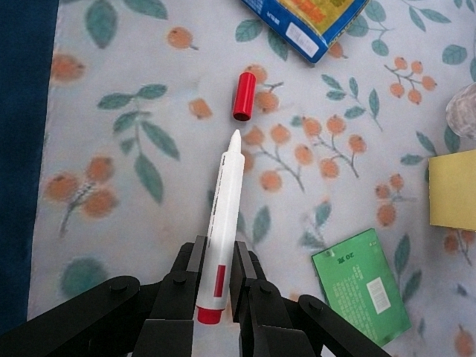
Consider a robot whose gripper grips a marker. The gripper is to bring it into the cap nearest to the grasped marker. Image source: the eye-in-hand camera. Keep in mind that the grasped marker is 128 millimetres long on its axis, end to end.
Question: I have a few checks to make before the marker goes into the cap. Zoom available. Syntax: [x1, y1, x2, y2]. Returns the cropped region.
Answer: [200, 90, 300, 190]
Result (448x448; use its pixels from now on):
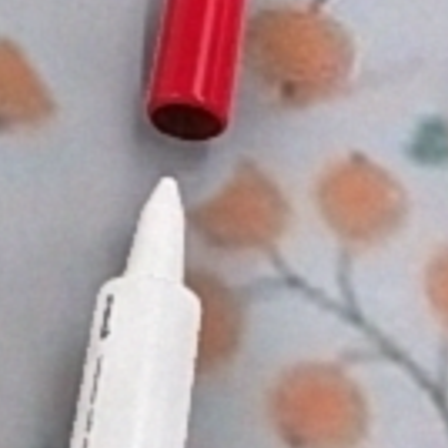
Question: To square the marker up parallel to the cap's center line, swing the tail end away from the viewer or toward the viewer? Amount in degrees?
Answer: away, 15.5°
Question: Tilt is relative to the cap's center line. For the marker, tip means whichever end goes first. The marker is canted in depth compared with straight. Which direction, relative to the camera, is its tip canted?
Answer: Away from the camera
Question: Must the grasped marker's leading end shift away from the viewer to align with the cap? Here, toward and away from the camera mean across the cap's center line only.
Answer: yes
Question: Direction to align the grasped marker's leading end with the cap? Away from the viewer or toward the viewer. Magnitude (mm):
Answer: away, 2.3 mm
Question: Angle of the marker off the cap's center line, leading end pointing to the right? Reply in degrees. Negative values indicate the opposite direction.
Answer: -0.5
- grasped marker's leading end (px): (168, 182)
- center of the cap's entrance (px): (186, 122)
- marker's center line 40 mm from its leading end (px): (138, 375)
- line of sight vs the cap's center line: 62.3°
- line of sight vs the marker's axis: 51.0°
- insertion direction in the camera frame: [0.15, -0.98, 0.14]
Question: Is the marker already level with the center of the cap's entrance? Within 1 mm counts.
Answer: no
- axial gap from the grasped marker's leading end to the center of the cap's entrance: 13.4 mm
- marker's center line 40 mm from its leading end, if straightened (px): (134, 392)
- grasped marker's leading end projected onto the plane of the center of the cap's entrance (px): (178, 115)
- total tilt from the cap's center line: 15.5°
